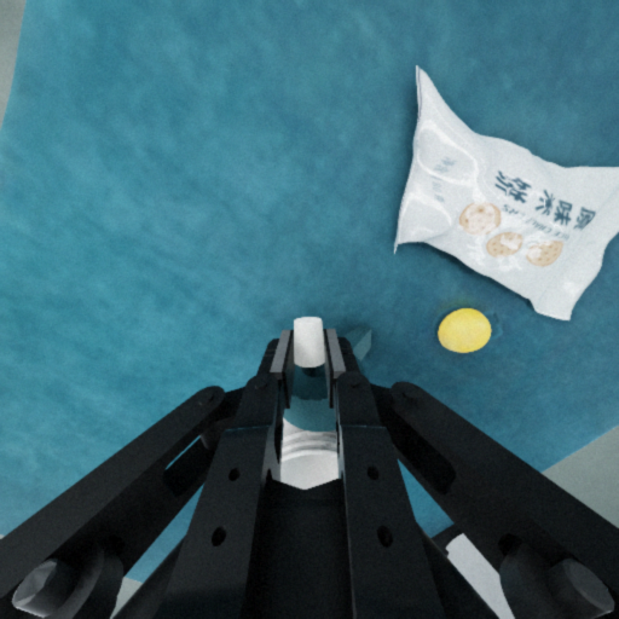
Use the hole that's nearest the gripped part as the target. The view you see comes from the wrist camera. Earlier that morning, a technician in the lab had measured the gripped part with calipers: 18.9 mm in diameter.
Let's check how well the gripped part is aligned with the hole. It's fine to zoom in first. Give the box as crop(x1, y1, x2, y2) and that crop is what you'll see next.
crop(220, 260, 400, 440)
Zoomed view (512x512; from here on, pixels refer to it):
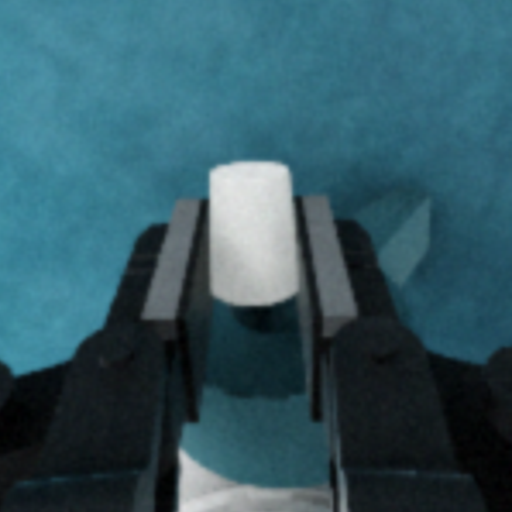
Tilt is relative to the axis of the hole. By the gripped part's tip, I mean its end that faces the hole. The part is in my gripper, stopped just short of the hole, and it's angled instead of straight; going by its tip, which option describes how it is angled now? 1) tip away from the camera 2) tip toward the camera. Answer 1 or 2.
2
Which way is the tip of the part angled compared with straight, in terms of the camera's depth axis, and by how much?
Toward the camera, 6°
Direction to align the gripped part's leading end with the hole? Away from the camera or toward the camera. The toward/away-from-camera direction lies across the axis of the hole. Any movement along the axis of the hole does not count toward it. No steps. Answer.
away
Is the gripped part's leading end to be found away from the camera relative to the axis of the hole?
no
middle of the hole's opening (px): [278, 301]
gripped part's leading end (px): [254, 284]
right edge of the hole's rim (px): [329, 299]
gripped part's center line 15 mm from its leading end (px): [251, 215]
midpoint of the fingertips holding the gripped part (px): [253, 254]
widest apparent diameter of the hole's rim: 102 px
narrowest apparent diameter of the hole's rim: 59 px
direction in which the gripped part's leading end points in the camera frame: [0.05, 0.98, 0.19]
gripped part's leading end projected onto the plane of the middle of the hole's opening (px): [258, 345]
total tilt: 6°
